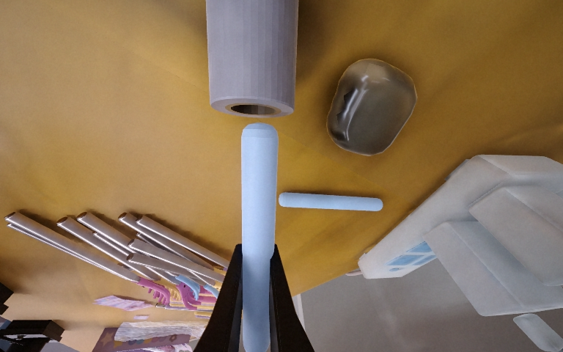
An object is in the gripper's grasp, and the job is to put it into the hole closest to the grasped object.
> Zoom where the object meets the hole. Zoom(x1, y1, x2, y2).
zoom(150, 50, 340, 240)
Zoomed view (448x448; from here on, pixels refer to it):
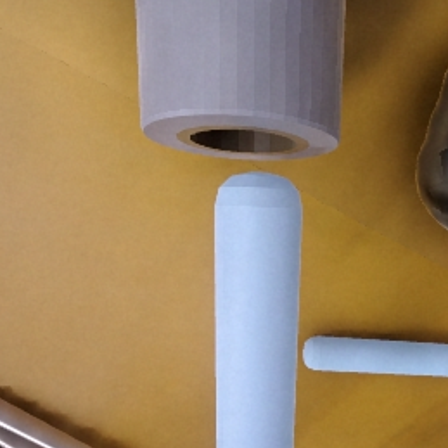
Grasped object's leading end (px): (260, 172)
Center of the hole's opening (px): (244, 142)
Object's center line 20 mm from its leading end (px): (258, 299)
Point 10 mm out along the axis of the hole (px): (244, 209)
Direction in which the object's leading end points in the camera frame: [0.04, -0.98, -0.20]
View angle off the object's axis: 84 deg
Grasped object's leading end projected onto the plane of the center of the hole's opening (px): (260, 142)
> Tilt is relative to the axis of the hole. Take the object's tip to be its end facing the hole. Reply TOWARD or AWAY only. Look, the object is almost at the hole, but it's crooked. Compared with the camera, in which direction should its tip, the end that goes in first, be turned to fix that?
AWAY
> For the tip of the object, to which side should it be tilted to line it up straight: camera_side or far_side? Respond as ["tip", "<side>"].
["tip", "far_side"]
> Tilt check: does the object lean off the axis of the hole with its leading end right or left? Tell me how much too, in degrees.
0 deg
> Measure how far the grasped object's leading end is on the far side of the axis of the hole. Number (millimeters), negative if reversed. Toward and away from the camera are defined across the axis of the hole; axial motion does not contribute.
-1
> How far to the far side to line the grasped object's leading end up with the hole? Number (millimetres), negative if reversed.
1
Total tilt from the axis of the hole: 3 deg
